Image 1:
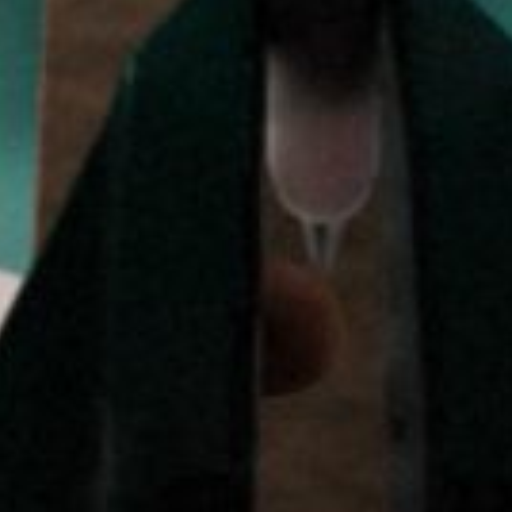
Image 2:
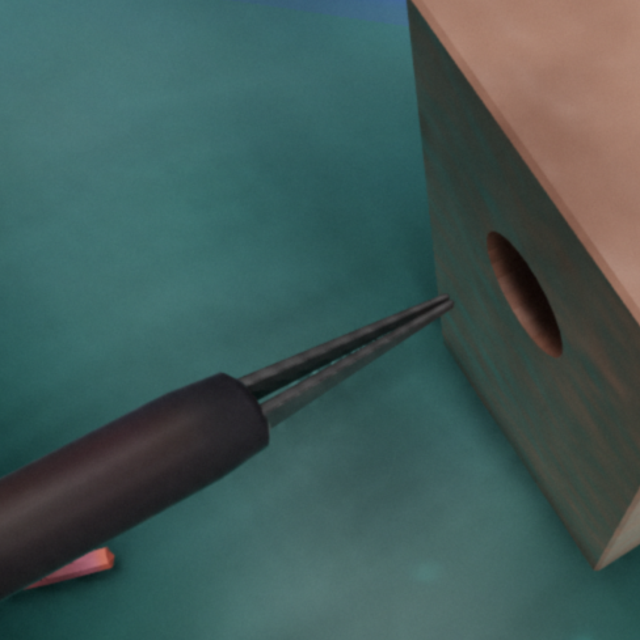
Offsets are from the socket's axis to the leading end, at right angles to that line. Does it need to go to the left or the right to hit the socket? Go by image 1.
left
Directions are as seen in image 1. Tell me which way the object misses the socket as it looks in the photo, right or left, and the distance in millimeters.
Right, 4.1 millimeters
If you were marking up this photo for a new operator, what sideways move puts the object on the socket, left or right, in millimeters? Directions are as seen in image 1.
Left, 4.1 mm
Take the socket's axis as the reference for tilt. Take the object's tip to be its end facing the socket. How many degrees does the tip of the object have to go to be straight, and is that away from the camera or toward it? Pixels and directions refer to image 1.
9°, toward the camera
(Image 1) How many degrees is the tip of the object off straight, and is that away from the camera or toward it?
9°, away from the camera
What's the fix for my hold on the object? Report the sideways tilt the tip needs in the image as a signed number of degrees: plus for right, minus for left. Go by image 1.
-3°
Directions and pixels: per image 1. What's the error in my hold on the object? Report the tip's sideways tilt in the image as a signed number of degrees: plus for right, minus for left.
3°
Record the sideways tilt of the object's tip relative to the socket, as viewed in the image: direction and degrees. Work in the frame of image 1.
Right, 3°
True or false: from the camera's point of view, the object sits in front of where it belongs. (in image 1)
False
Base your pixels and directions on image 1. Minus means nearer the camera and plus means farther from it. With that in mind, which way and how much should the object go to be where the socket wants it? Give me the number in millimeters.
-3.7 mm
